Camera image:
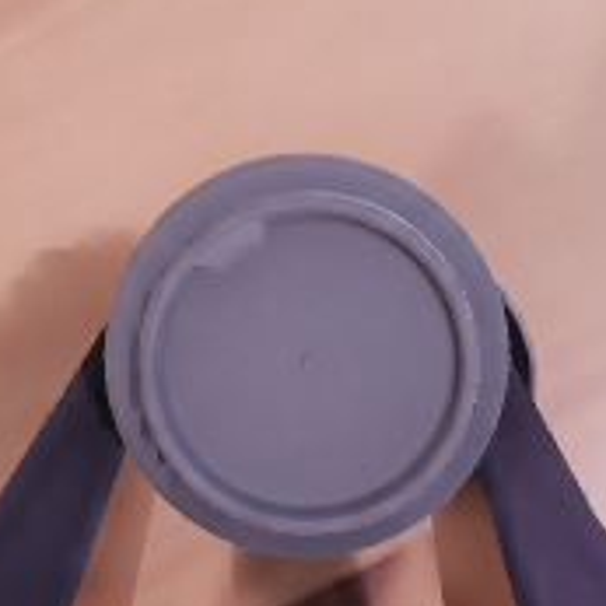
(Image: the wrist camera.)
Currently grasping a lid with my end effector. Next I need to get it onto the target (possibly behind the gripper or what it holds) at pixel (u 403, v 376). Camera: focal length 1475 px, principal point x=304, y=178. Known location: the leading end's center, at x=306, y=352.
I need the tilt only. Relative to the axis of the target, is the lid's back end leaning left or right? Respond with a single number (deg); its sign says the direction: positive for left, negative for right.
-1

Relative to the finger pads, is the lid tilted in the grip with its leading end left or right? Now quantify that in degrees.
0°

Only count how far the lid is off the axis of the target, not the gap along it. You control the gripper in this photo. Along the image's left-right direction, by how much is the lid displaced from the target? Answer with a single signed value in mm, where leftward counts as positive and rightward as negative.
+11 mm

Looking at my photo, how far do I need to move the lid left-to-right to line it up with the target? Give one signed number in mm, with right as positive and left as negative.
+11 mm

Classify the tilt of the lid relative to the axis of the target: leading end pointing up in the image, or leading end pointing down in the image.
up

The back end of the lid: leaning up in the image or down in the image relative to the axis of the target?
down
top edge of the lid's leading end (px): x=308, y=152
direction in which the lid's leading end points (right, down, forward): [-0.03, -0.03, 1.00]

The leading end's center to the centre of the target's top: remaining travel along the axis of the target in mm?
Hard to tell when looking along the axis: about 20 to 38 mm. A look from the side would help.
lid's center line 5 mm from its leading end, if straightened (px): x=306, y=347
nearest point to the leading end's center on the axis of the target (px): x=429, y=350
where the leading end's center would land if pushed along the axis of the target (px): x=305, y=377
